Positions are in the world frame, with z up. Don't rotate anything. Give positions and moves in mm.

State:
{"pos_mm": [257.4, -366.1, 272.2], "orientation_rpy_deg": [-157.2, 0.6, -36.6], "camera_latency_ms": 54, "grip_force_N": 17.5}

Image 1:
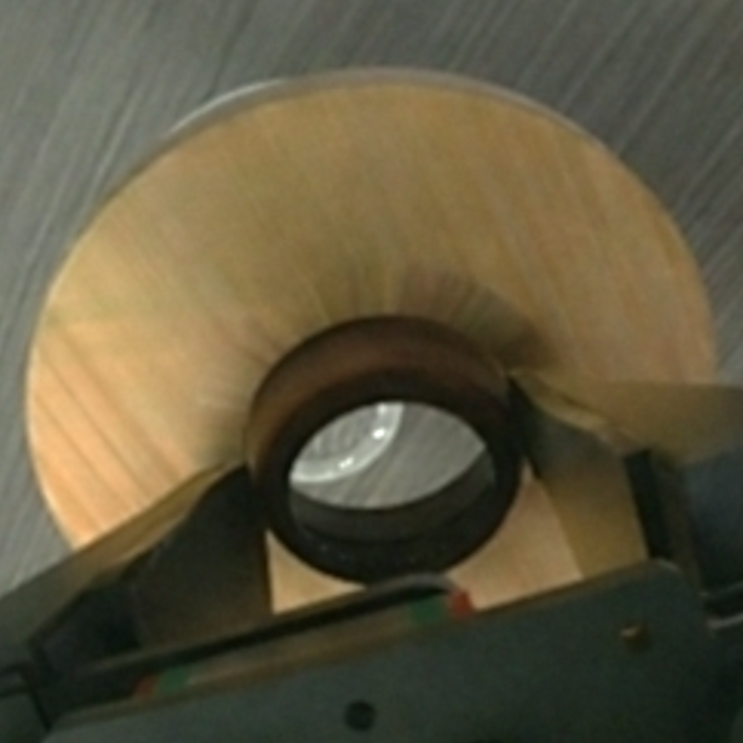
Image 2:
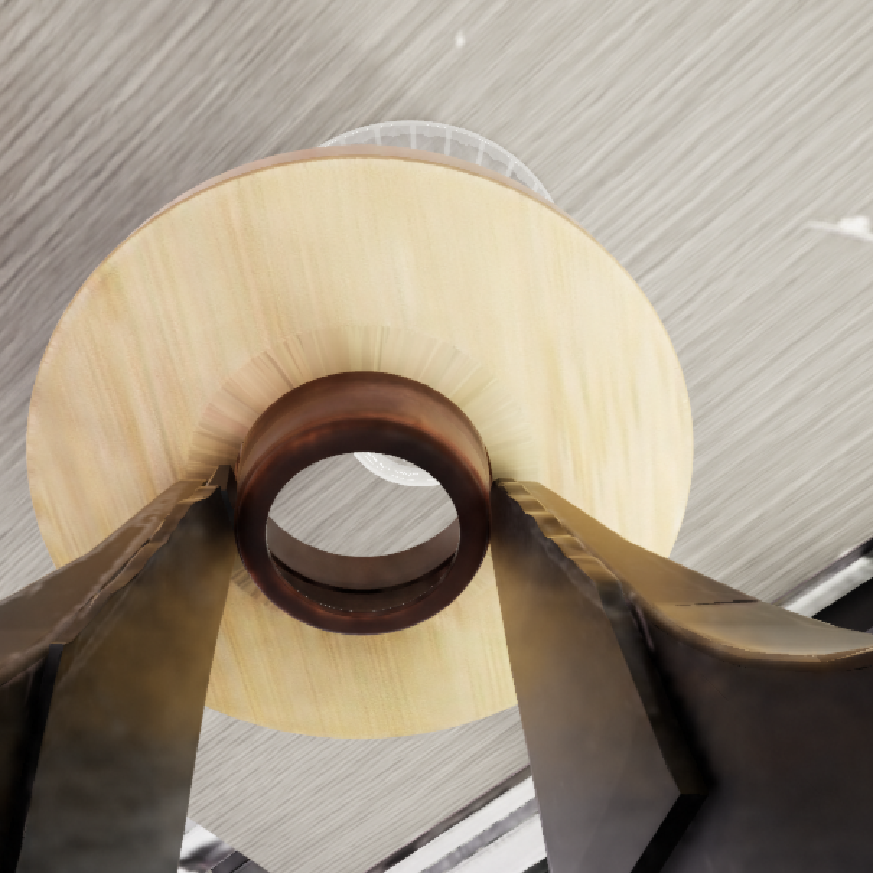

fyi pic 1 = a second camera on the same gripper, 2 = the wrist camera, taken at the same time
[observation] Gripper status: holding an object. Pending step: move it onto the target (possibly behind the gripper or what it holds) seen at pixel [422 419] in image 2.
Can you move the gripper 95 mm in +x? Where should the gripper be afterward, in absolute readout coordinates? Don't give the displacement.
[352.4, -366.1, 272.2]
